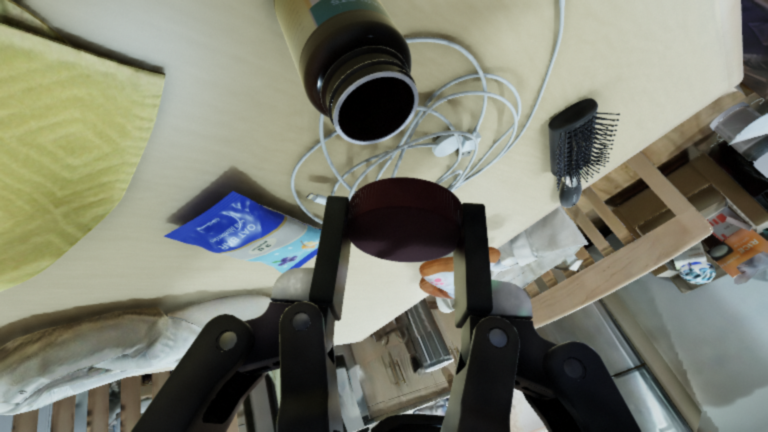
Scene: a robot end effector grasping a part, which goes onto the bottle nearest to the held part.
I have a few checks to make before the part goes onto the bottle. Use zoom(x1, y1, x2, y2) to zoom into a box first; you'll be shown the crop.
zoom(230, 70, 510, 350)
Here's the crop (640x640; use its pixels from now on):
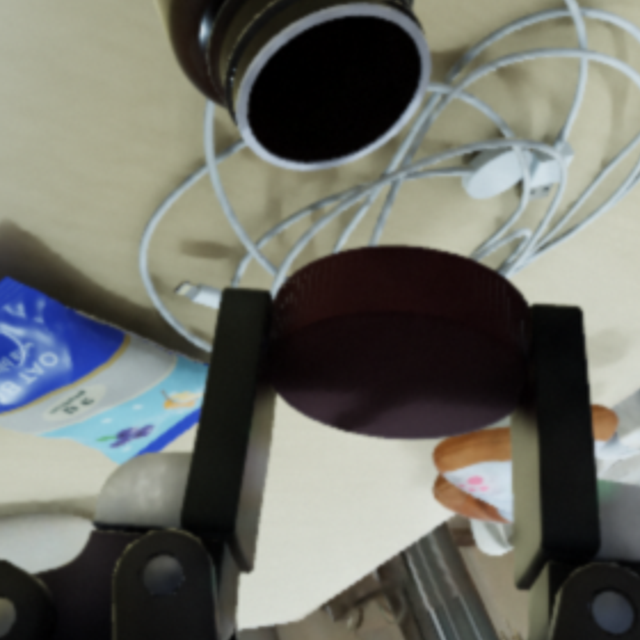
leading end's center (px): [400, 325]
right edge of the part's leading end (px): [531, 309]
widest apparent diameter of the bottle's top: 209 px
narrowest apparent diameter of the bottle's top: 148 px
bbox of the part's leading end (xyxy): [271, 244, 533, 388]
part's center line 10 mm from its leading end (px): [397, 380]
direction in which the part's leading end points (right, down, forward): [0.08, -0.84, 0.53]
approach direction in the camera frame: [-0.35, -0.80, 0.48]
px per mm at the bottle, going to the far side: 4.2
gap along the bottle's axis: 39.9 mm
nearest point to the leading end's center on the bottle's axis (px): [427, 276]
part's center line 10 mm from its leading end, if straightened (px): [424, 377]
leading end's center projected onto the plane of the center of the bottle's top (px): [318, 149]
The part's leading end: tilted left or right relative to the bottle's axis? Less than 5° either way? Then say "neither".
right
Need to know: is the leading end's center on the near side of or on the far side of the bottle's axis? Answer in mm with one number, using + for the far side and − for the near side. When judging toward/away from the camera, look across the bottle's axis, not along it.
10.1
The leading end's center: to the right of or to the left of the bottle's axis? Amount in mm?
7.0 mm left
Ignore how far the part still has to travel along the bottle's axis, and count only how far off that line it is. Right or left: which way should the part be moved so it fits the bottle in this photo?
right
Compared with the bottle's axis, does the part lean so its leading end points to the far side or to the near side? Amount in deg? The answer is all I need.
9° to the far side
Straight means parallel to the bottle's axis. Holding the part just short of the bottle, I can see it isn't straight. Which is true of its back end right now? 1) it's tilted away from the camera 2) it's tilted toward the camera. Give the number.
2
